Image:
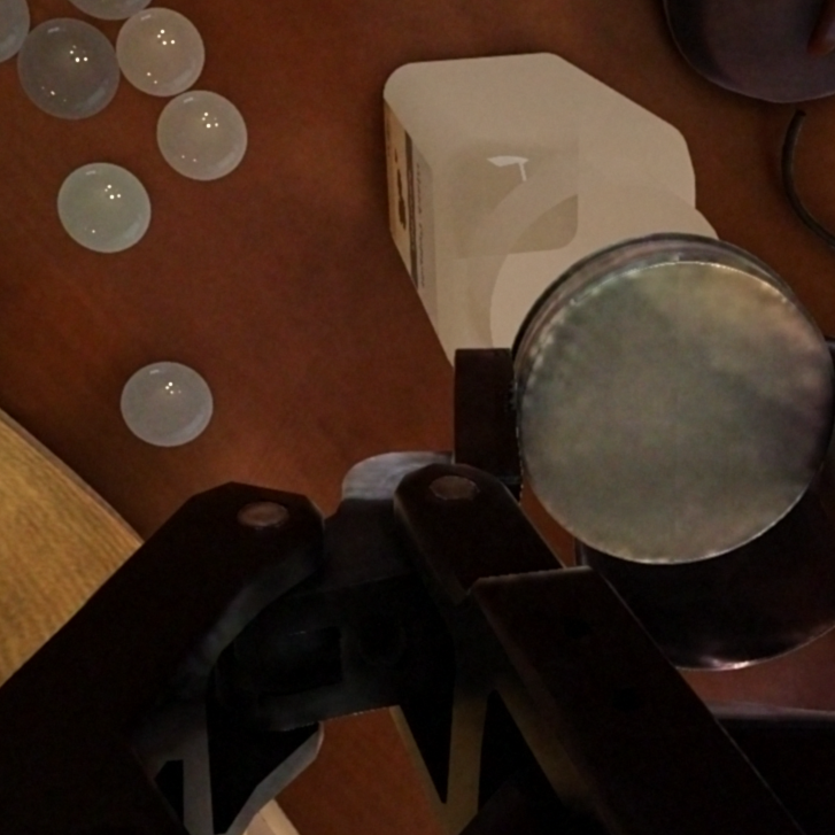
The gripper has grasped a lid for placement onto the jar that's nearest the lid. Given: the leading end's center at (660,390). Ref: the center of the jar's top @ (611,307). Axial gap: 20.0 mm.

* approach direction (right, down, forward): [-0.17, -0.42, 0.89]
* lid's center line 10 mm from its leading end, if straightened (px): (685,421)
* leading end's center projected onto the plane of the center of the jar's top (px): (616,335)
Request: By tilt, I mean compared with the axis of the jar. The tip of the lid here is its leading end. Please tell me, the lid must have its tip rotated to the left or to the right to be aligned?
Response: To the left.
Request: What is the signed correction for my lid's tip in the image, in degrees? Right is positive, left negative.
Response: -9.3°
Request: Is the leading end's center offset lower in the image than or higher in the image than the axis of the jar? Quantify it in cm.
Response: lower, 0.47 cm
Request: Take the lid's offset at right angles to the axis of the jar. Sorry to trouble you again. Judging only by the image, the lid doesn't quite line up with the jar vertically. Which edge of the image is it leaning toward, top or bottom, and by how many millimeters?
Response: Bottom, 4.7 mm
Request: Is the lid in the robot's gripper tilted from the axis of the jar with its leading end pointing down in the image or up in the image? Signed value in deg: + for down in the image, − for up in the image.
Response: 6.8
